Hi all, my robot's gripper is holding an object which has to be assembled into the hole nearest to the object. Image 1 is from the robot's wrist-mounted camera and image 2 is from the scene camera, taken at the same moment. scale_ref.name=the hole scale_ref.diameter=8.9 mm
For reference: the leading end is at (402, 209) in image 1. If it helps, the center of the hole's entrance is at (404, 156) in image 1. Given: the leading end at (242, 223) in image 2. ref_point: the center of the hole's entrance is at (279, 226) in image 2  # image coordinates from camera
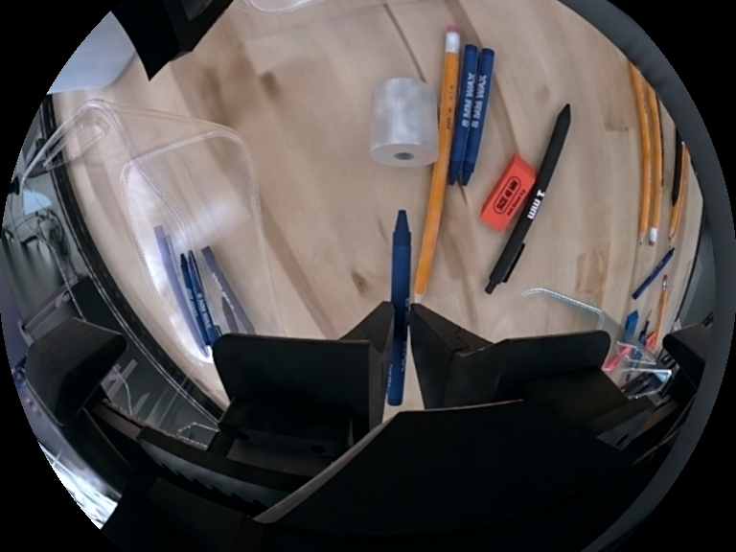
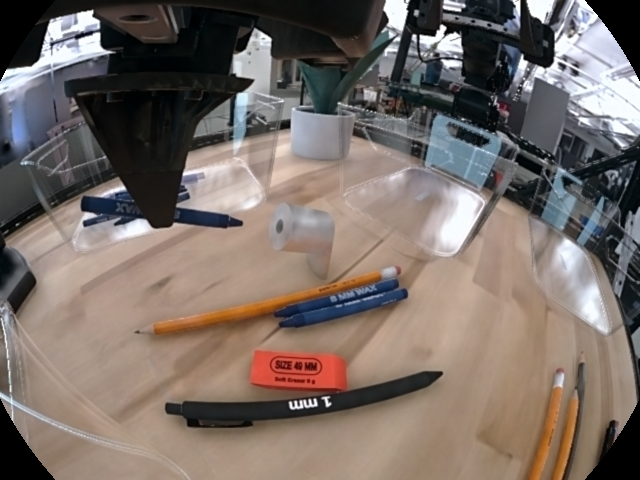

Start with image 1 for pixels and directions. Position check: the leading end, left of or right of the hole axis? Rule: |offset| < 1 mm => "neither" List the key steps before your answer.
Leading end at (402, 209), hole at (404, 156)
Gap along the axis ≈ 22.7 mm
Pushed straight in, it lands at (402, 158)
Its miss has a component of 1.2 px left
Scale that way ≈ 2.4 px/mm
Offset = 1.2 / 2.4 = 0.5 mm
=> neither

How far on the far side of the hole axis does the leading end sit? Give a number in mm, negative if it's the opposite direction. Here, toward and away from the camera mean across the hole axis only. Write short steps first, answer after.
Image 1: leading end at (402, 209), hole at (404, 156)
Image 2: leading end at (242, 223), hole at (279, 226)
Let g be the gap along the axis, d the offset away from image 1's camera, and s the offset to the right in image 1
s ≈ -0.5 mm
In image 1 it looks 21.9 mm out along the axis: 0.94 g + 0.35 d = 21.9
In image 2 it looks 1.6 mm across the axis (down is positive): 0.91 d + 0.4 s = 1.6
Solving: g = 22.6 mm, d = 2.0 mm
=> 2.0

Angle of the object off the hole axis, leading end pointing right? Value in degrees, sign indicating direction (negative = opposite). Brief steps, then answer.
Leading end at (402, 209)
50 mm back along its center line: (398, 328)
If it were straight, that would be at (396, 328)
The difference has a component of 2.0 px right
At about 2.33 px/mm, that's 2.0 / 2.33 = 0.9 mm
Its rear end leans asin(0.9 / 50) = 1° that way, so its leading end points left
=> -1

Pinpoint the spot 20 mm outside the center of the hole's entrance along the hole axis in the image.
(403, 202)

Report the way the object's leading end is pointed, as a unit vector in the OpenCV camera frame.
[0.01, -0.99, -0.12]

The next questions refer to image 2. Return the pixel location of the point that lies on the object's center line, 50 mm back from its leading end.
(152, 212)

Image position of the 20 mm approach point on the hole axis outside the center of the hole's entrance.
(248, 221)

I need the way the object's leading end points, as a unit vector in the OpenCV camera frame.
[0.78, 0.09, 0.62]

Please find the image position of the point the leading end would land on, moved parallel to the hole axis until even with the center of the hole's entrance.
(278, 228)
